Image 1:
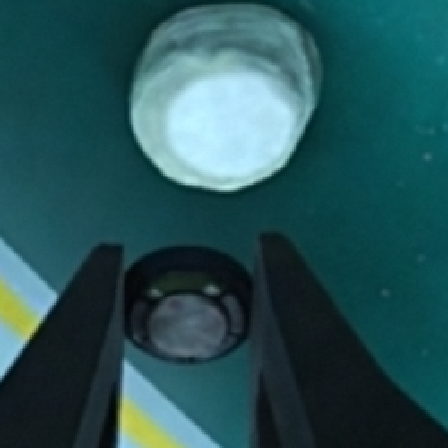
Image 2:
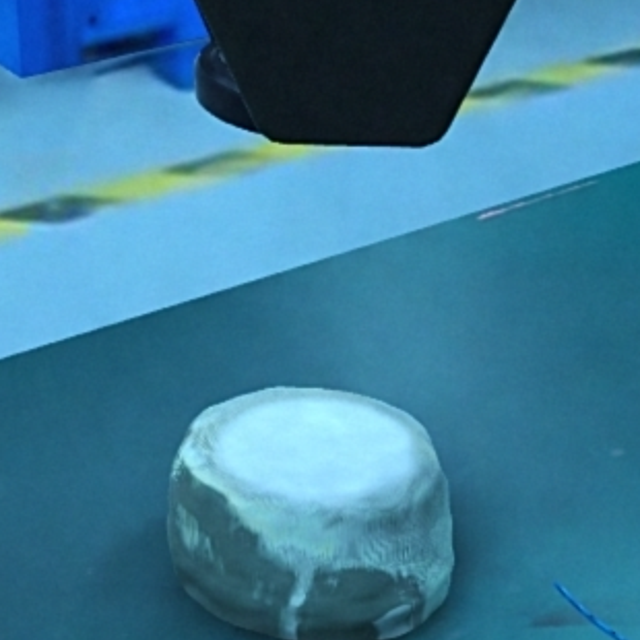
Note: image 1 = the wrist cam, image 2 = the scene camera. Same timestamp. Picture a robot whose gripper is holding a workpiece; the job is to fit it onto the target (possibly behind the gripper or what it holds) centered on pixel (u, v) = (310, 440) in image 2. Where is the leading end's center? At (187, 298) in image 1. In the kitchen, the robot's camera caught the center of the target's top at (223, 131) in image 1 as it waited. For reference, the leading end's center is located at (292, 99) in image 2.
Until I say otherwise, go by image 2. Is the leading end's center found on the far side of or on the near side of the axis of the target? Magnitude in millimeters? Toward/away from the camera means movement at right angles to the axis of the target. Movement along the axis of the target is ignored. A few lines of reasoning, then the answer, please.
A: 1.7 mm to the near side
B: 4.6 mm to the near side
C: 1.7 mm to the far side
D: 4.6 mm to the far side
Image 2: leading end at (292, 99), target at (310, 440)
Image 1: leading end at (187, 298), target at (223, 131)
Let g be the gap along the axis, d the offset away from image 2's camera, and s the offset to the right in image 2
s ≈ -1.9 mm
In image 2 it looks 28.0 mm out along the axis: 0.85 g + 0.53 d = 28.0
In image 1 it looks -4.8 mm across the axis (right is positive): -0.99 d + 0.11 s = -4.8
Solving: g = 30.0 mm, d = 4.6 mm
Final answer: D
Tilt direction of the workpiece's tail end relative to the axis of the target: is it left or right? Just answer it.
Right
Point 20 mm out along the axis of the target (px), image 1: (227, 229)
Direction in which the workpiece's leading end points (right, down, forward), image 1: [0.02, -0.42, 0.91]
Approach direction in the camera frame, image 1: [0.01, -0.47, 0.88]
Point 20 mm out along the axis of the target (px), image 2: (313, 236)
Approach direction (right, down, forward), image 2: [-0.11, 0.81, 0.57]
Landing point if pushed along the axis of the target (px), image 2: (289, 413)
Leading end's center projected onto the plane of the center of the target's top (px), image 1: (188, 140)
